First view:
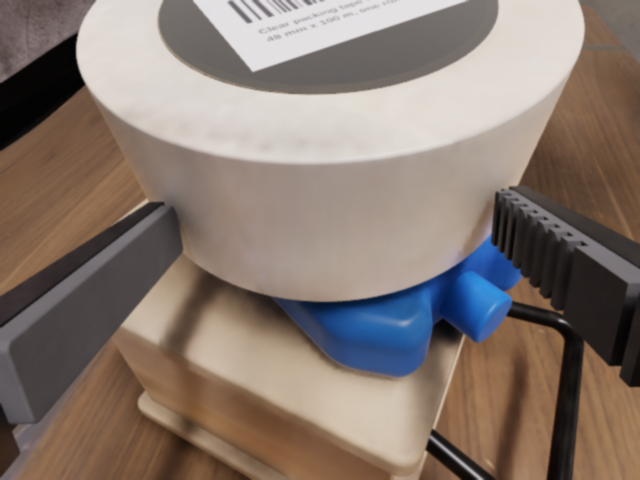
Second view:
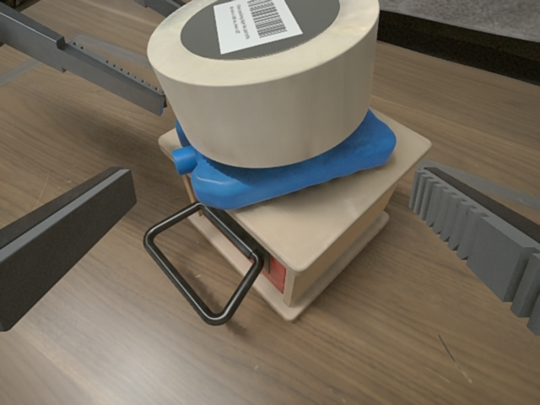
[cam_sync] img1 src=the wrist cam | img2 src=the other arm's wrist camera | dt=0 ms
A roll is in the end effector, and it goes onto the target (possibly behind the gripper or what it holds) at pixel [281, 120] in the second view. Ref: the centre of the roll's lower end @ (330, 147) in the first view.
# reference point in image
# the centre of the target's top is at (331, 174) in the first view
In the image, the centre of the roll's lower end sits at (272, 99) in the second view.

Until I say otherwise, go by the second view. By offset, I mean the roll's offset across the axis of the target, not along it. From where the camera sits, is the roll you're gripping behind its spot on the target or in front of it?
Behind
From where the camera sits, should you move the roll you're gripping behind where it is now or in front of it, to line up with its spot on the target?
In front
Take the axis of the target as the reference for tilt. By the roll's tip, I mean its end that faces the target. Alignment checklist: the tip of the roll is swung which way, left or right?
right
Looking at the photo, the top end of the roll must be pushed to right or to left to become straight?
right
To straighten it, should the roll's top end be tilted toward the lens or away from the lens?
Toward the lens, 2.7 degrees.
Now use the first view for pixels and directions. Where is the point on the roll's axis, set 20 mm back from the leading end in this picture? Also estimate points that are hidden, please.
(328, 96)
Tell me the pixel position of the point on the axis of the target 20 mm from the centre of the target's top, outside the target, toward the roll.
(329, 125)
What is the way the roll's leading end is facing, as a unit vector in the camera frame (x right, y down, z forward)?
[0.04, 0.60, 0.80]
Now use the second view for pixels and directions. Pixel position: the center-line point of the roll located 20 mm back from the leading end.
(267, 69)
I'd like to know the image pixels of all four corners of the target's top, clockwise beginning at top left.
(173, 106), (340, 69), (397, 135), (199, 191)
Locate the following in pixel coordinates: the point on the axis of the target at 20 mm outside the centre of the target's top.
(282, 94)
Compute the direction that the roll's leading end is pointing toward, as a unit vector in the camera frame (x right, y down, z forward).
[0.16, 0.60, 0.78]
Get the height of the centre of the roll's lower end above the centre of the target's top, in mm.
15.1
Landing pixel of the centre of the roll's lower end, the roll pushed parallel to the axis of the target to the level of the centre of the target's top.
(272, 118)
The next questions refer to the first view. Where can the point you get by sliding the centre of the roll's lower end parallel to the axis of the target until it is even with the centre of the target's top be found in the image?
(331, 184)
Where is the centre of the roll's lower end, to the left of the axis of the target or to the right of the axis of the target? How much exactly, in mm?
0.2 mm left
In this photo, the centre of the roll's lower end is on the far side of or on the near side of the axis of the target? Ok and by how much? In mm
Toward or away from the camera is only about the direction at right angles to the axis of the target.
6.3 mm to the near side
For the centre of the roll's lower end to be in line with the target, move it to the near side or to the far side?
far side
